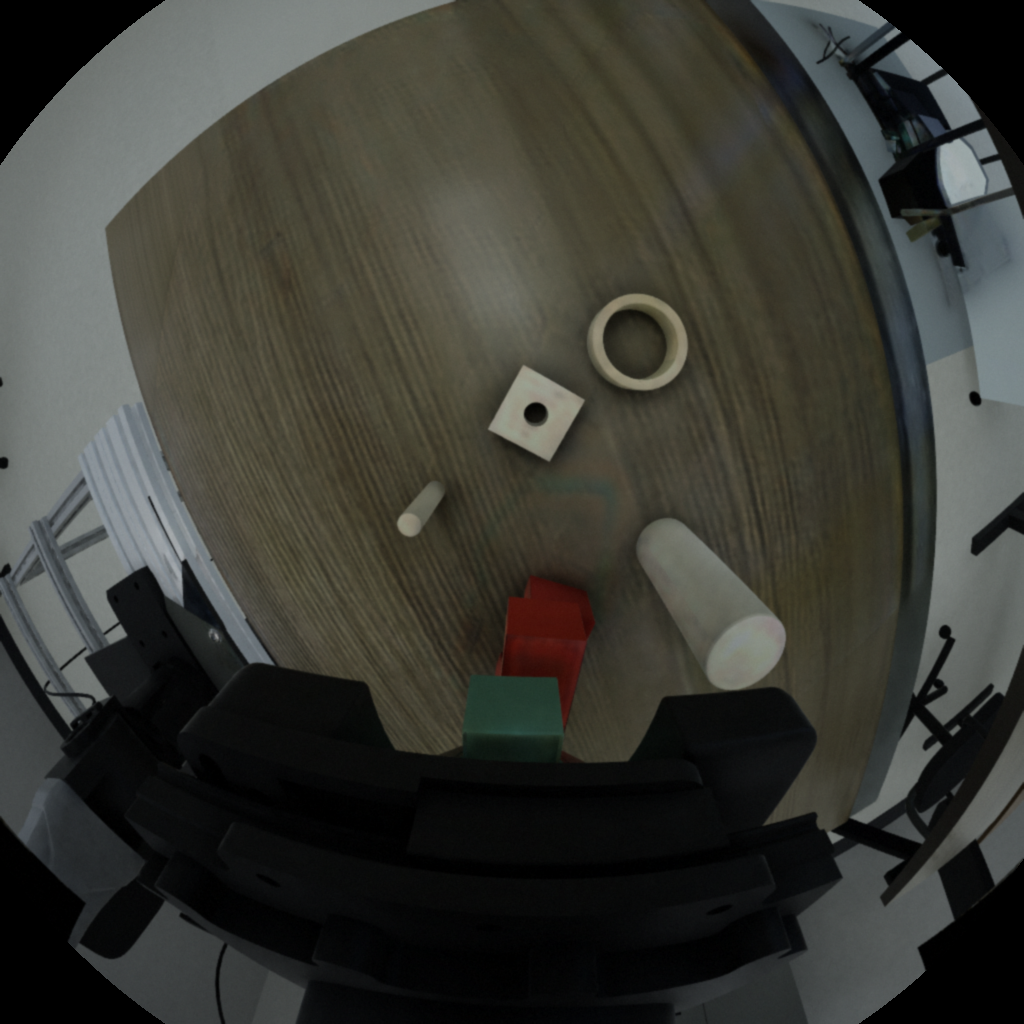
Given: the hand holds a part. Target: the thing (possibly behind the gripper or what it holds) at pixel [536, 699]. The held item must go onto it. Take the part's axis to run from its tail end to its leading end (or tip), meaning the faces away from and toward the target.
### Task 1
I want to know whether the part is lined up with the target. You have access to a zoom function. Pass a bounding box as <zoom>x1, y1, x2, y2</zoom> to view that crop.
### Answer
<zoom>410, 580, 630, 800</zoom>
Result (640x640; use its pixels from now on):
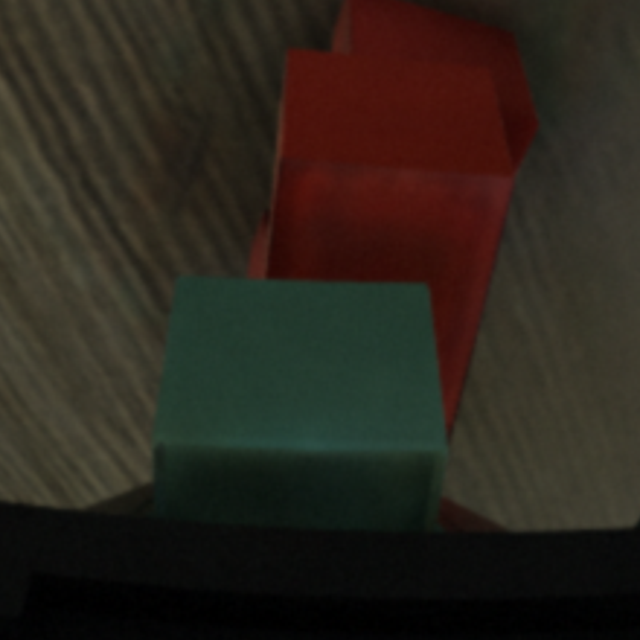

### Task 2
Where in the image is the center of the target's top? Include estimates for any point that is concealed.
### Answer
(367, 346)

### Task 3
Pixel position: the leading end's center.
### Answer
(294, 450)

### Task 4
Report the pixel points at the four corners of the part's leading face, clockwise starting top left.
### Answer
(175, 270), (429, 278), (389, 586), (185, 580)

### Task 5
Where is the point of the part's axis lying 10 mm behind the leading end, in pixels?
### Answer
(293, 506)

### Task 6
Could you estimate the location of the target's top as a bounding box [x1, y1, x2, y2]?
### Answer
[238, 157, 519, 492]

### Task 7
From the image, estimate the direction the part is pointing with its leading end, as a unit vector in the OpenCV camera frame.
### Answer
[0.01, -0.29, 0.96]

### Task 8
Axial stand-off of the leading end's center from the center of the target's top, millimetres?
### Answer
12.7 mm

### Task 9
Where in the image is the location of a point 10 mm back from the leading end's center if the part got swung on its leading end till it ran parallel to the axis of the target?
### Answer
(292, 507)

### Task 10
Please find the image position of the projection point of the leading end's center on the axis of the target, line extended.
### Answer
(369, 411)

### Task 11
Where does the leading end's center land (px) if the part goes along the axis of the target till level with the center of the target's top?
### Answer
(296, 385)

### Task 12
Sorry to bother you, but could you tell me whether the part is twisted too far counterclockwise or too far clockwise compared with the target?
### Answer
Counterclockwise

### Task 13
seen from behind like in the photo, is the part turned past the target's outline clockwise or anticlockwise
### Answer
anticlockwise

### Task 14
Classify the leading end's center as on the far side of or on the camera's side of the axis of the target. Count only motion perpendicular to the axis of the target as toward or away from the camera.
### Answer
Far side

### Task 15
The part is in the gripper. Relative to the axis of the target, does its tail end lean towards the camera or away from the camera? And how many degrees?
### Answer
Towards, 0.7°

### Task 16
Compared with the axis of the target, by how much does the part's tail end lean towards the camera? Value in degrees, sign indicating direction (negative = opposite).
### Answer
0.7
